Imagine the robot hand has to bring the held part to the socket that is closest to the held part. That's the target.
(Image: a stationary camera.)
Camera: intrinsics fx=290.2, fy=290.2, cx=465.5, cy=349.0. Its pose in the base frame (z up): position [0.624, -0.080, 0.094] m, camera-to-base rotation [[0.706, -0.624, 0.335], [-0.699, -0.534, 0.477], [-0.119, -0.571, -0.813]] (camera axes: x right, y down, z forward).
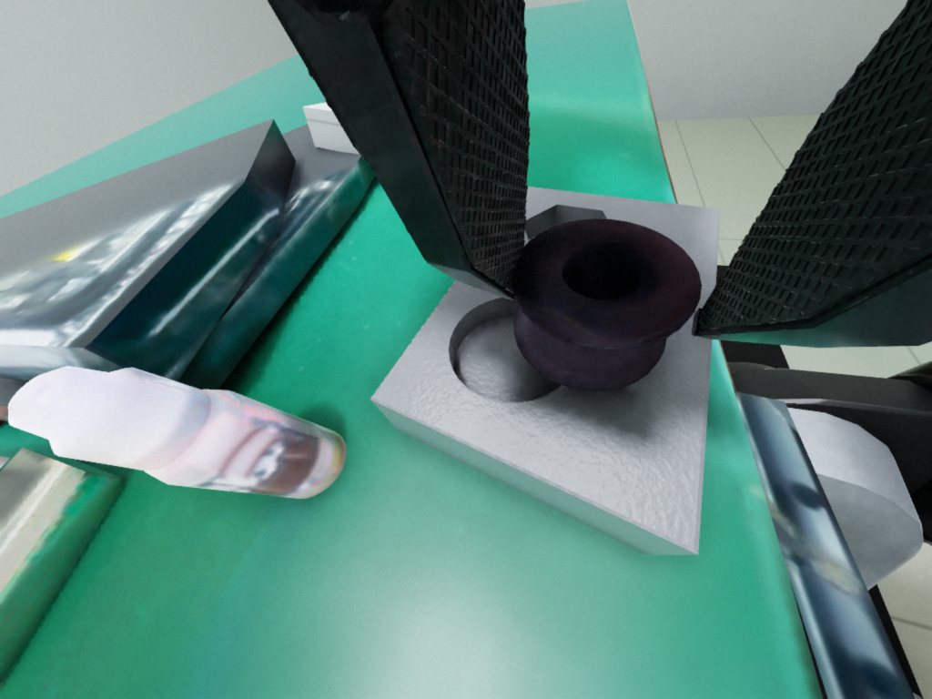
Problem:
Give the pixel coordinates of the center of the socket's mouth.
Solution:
[511, 343]

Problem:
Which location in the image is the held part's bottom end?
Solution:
[585, 325]

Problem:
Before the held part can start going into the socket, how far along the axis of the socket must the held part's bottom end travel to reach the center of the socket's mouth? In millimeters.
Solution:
12.4 mm

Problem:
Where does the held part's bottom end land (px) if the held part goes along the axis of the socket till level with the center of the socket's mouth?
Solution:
[575, 355]

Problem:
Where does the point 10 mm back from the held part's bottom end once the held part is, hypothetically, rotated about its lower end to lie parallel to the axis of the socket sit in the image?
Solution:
[595, 295]

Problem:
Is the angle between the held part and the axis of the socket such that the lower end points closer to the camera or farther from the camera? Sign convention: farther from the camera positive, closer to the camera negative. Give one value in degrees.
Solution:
1

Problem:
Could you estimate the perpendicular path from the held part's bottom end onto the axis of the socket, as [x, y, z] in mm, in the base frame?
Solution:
[-7.8, 15.5, 0.0]

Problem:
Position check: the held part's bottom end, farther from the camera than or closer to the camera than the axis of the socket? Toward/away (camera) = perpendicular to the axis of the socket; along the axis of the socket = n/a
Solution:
Closer

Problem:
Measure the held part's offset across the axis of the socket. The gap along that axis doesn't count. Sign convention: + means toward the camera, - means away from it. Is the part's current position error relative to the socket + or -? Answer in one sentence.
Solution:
The error is +.

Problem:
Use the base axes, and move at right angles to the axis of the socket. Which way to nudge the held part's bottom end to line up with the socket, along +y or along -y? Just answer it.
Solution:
+y

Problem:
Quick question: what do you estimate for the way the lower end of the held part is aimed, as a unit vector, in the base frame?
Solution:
[0.02, 0.01, -1.00]

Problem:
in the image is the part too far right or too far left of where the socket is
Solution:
too far right

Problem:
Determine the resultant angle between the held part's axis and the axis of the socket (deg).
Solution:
1
